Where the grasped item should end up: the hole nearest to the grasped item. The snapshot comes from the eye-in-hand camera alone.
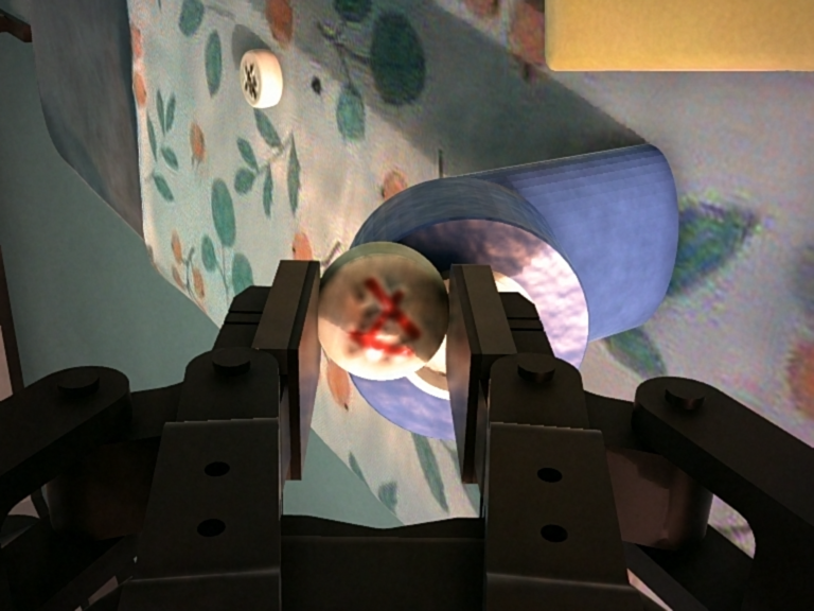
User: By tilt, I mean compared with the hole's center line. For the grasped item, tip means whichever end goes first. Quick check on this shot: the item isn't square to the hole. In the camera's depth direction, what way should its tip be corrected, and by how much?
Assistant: Toward the camera, 7°
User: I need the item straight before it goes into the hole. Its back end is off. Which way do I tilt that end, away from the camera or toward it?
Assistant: Away from the camera.
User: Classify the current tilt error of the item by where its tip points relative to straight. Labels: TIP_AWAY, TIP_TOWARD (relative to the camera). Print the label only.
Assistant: TIP_AWAY
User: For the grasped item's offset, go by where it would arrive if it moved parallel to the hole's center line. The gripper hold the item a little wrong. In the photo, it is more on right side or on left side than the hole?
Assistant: Left side
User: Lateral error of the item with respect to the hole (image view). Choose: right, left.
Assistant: Left
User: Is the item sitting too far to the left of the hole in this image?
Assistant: Yes
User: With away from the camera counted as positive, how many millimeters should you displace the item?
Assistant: 13 mm
